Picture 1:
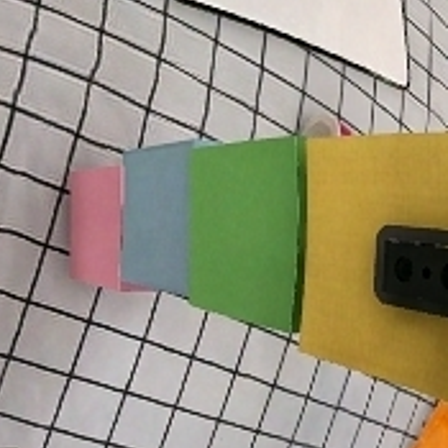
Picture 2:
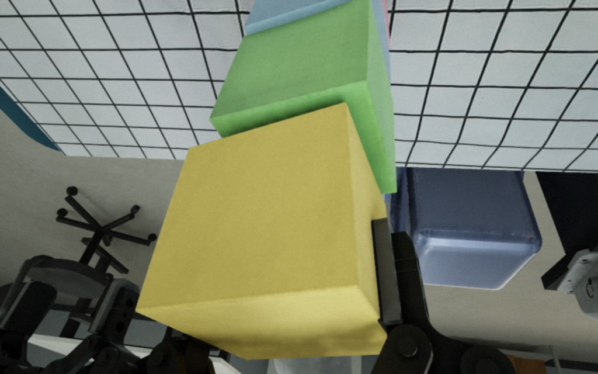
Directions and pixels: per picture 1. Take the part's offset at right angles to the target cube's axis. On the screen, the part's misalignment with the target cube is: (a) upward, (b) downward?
(b) downward
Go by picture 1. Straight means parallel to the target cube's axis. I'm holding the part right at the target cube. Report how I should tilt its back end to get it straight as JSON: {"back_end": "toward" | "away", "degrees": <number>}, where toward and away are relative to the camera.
{"back_end": "toward", "degrees": 5}
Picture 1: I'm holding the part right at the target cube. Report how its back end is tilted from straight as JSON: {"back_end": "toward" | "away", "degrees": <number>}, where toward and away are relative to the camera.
{"back_end": "away", "degrees": 5}
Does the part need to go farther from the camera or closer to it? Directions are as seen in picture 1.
Farther from the camera, by 7.0 mm.
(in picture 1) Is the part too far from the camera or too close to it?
Too close to the camera, by 7.0 mm.
